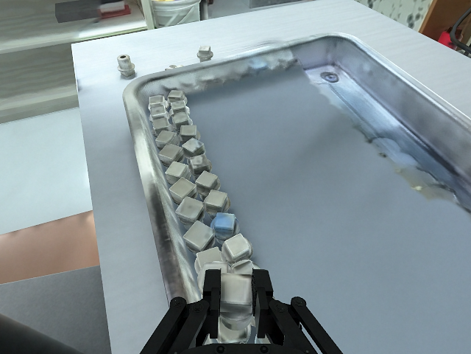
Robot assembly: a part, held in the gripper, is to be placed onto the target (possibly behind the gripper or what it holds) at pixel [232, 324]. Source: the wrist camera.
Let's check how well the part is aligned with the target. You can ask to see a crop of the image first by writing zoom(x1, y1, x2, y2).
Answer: zoom(170, 254, 270, 354)
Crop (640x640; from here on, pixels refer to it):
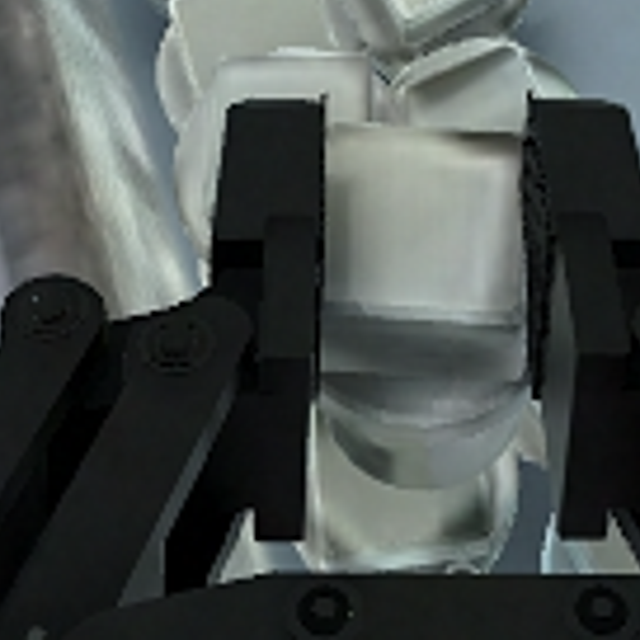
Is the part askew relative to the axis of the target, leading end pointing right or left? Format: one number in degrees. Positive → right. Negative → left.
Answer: 0
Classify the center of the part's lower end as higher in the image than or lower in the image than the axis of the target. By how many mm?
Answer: lower, 1.9 mm
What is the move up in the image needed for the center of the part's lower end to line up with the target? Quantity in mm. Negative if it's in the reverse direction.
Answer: 1.9
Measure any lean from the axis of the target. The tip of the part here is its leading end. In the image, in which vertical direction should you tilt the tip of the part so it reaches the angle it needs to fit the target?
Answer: Up
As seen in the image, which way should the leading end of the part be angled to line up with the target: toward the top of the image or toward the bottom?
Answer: top
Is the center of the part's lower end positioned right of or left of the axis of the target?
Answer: right
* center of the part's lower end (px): [423, 395]
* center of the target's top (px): [398, 453]
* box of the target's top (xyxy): [307, 353, 494, 559]
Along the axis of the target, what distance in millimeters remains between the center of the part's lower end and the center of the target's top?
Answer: Unclear when looking along the axis: about 17 to 40 mm. A side view would help.
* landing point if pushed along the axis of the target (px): [424, 471]
